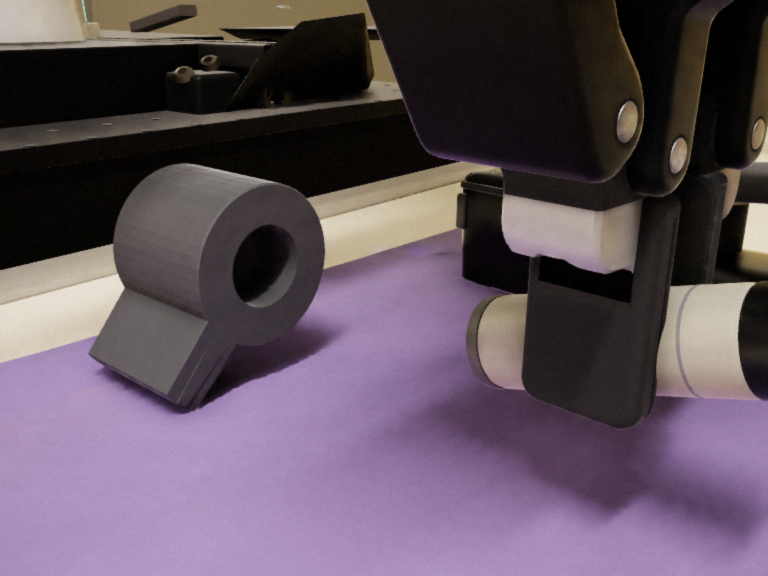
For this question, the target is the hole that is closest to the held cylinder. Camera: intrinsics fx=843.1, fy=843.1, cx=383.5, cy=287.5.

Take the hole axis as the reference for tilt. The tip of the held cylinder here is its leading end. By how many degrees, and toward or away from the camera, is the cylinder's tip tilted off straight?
8 degrees, away from the camera.
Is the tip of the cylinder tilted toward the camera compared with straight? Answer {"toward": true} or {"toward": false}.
{"toward": false}
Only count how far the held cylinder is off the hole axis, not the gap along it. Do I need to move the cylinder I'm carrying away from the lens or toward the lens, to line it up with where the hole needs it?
I need to move it toward the lens.
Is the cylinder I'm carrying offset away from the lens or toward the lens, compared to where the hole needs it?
It's offset away from the lens.
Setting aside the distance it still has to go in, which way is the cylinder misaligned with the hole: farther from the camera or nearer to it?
Farther
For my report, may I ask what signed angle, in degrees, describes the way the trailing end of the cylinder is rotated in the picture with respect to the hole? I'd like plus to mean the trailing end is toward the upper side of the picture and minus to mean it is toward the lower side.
+14°
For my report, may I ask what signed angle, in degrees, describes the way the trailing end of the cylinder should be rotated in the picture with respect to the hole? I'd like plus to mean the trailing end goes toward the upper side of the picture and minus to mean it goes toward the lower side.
-14°
